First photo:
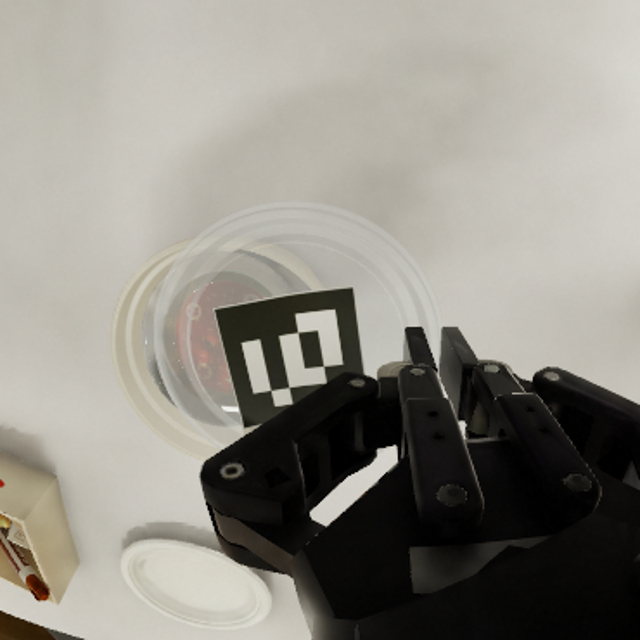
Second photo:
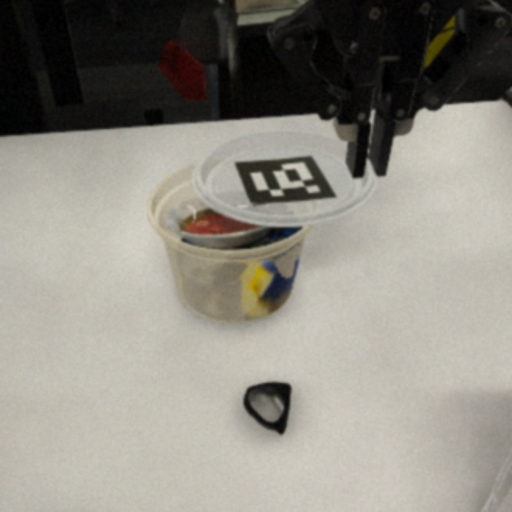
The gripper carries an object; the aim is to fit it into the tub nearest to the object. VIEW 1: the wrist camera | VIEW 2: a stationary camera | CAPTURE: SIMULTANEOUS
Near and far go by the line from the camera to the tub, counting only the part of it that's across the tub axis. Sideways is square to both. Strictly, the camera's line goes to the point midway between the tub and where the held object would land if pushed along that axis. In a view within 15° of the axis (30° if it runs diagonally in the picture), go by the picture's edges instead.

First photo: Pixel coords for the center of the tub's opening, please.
[222, 367]
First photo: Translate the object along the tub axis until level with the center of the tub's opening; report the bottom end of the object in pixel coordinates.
[296, 345]
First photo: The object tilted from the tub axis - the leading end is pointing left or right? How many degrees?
0 degrees
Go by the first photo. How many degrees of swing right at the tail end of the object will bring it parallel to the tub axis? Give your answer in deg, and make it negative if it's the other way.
0
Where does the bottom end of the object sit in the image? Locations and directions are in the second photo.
[282, 183]
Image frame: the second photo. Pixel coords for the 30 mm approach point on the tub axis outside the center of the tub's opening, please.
[232, 157]
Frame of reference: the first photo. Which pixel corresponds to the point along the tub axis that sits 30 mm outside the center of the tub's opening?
[203, 401]
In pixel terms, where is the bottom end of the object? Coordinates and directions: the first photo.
[295, 348]
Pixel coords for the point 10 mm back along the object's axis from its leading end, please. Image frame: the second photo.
[283, 169]
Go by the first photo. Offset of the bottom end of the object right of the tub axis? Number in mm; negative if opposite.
25.5
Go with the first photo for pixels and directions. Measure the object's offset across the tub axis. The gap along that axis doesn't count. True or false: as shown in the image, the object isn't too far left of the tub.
True
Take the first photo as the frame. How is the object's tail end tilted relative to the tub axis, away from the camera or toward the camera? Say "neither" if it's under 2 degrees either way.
neither
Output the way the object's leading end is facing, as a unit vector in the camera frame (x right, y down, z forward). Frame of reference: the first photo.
[-0.04, -0.38, 0.92]
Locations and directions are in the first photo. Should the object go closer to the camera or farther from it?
Farther
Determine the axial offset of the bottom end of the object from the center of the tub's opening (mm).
3.5 mm
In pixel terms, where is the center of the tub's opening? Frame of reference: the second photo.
[233, 199]
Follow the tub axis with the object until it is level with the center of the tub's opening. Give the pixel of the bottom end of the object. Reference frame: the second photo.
[282, 188]
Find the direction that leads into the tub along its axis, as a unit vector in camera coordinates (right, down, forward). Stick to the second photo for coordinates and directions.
[0.06, 0.71, 0.70]
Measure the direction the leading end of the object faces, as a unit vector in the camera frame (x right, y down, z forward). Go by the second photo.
[0.06, 0.72, 0.69]
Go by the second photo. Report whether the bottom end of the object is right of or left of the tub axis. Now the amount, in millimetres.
right, 32.4 mm
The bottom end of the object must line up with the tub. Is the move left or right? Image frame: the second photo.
left
